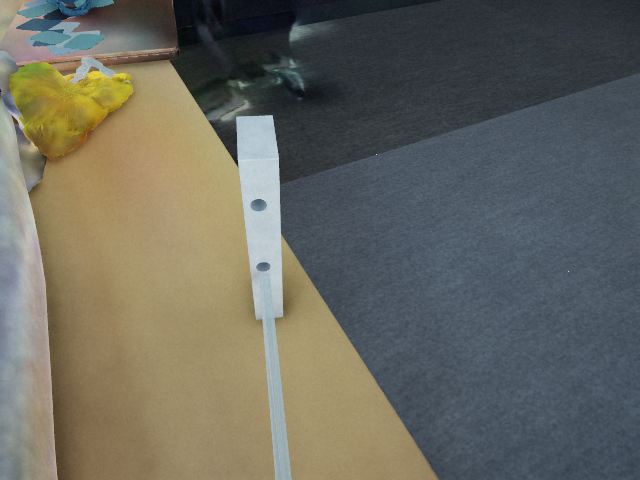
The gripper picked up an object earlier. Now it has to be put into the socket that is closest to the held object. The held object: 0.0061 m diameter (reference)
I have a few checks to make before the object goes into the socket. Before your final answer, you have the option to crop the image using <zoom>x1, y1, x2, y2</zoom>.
<zoom>210, 230, 310, 330</zoom>
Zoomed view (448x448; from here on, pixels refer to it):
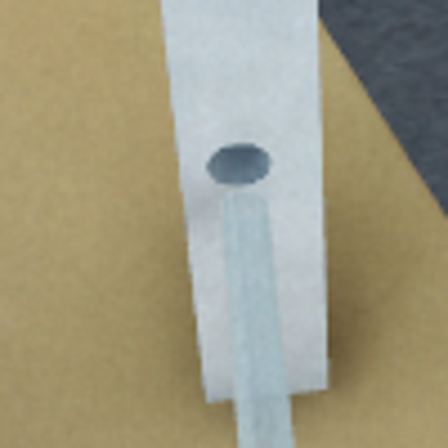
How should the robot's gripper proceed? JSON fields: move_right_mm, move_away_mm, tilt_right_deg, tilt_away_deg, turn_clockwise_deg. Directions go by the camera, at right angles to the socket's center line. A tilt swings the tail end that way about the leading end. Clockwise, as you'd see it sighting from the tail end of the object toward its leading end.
{"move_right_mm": -0.2, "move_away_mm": -3.6, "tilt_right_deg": -1, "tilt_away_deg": 1, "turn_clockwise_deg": 0}
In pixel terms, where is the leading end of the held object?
(243, 205)
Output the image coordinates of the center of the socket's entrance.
(239, 165)
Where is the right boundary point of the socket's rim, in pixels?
(271, 162)
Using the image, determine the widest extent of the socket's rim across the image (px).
65 px
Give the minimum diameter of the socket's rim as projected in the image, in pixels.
42 px
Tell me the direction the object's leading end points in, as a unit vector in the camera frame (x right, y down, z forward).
[-0.16, -0.70, 0.69]
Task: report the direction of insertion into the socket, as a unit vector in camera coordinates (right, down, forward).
[-0.15, -0.72, 0.68]
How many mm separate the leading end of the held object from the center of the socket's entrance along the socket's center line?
4 mm
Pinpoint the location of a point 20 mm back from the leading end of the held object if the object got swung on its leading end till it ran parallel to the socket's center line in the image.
(254, 336)
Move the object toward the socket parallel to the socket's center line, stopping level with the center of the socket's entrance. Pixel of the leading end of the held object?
(242, 183)
